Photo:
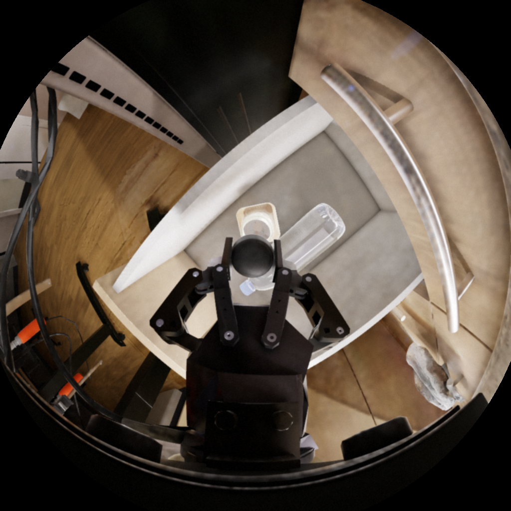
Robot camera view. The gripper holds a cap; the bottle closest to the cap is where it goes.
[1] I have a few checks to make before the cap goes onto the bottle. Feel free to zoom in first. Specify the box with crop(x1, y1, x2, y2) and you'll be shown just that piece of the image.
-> crop(190, 200, 300, 310)
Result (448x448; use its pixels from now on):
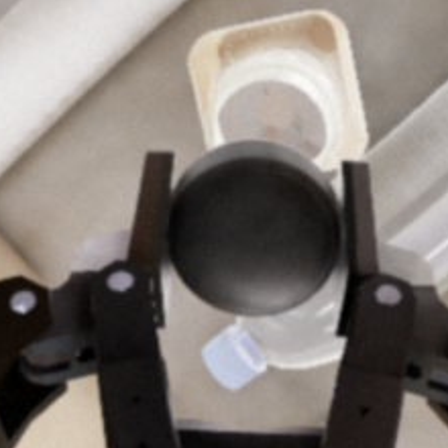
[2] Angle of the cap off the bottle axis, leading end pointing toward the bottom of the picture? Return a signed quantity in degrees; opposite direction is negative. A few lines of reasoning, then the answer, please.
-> Leading end at x=254, y=217
10 mm back along its center line: x=253, y=233
If it were straight, that would be at x=251, y=229
The difference has a component of 4.3 px toward the bottom of the picture
At about 4.27 px/mm, that's 4.3 / 4.27 = 1.0 mm
Its back end leans asin(1.0 / 10) = 6° that way, so its leading end points toward the top of the picture
Answer: -6
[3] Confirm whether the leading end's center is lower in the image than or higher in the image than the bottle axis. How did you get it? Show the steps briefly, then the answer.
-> Leading end at x=254, y=217, bottle at x=270, y=137
Gap along the axis ≈ 28.2 mm
Pushed straight on, it lands at x=260, y=190
Its miss has a component of 53.7 px toward the bottom of the picture
Scale that way ≈ 3.63 px/mm
Offset = 53.7 / 3.63 = 14.8 mm
Answer: lower
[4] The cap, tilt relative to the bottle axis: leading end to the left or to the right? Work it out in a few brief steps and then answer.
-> Leading end at x=254, y=217
10 mm back along its center line: x=253, y=233
If it were straight, that would be at x=251, y=229
The difference has a component of 2.3 px to the right
At about 4.43 px/mm, that's 2.3 / 4.43 = 0.5 mm
Its back end leans asin(0.5 / 10) = 3° that way, so its leading end points to the left
Answer: left
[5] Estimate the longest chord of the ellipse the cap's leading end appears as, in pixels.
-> 167 px
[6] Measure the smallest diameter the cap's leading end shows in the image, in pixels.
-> 154 px
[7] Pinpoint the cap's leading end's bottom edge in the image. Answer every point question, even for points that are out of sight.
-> x=254, y=292
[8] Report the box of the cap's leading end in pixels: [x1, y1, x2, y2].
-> [170, 137, 337, 292]
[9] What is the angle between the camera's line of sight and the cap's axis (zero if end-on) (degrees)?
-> 21°
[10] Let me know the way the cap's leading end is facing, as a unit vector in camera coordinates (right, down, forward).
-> [-0.01, -0.37, 0.93]
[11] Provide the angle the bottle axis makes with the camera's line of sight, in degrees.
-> 9°
